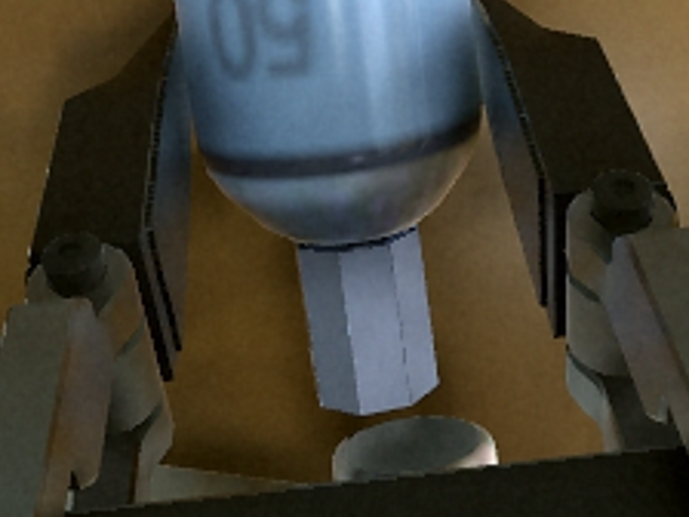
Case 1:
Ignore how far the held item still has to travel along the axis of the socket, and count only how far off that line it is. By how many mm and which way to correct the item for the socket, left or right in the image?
3.9 mm right
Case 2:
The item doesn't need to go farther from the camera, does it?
No, it doesn't.
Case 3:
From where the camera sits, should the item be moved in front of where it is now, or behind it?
in front
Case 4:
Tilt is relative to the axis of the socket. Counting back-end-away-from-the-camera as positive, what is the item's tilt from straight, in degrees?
-6 degrees
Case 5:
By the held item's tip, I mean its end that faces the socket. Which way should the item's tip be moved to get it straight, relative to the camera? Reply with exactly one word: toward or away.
toward
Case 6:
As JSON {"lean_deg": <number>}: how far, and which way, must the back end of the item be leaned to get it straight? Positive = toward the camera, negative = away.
{"lean_deg": -6}
